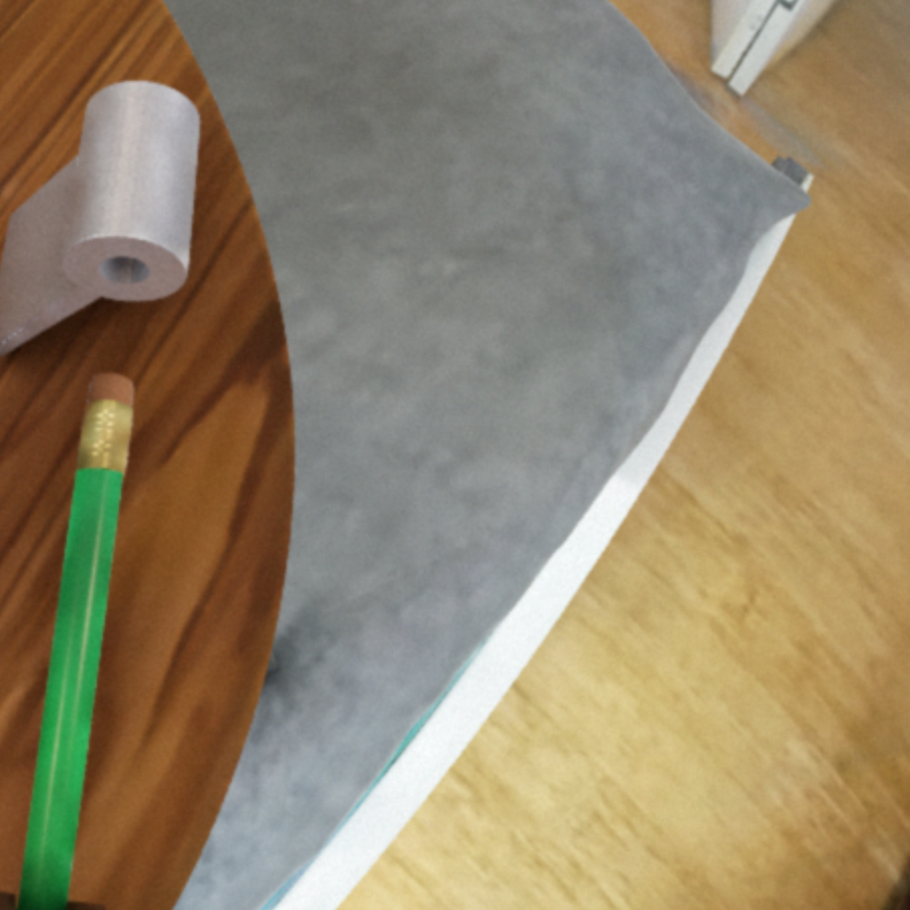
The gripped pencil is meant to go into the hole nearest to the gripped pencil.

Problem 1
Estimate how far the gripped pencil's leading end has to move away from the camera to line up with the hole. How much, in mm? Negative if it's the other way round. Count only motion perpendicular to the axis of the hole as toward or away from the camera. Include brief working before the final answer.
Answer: Leading end at (112, 379), hole at (124, 270)
Gap along the axis ≈ 26.5 mm
Pushed straight in, it lands at (127, 261)
Its miss has a component of 9.5 px nearer to the camera
Scale that way ≈ 2.61 px/mm
Offset = 9.5 / 2.61 = 3.6 mm
=> 3.6
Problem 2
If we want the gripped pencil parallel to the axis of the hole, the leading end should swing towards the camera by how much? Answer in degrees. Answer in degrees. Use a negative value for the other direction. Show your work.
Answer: If it were straight, the gripped pencil would be seen about 65° from end-on
It's seen about 66° from end-on
Its back end leans 66 - 65 = 1° further from the camera, so its leading end points nearer to the camera
=> -1
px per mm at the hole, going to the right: 5.0
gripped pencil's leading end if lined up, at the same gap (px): (110, 387)
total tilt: 1 degree
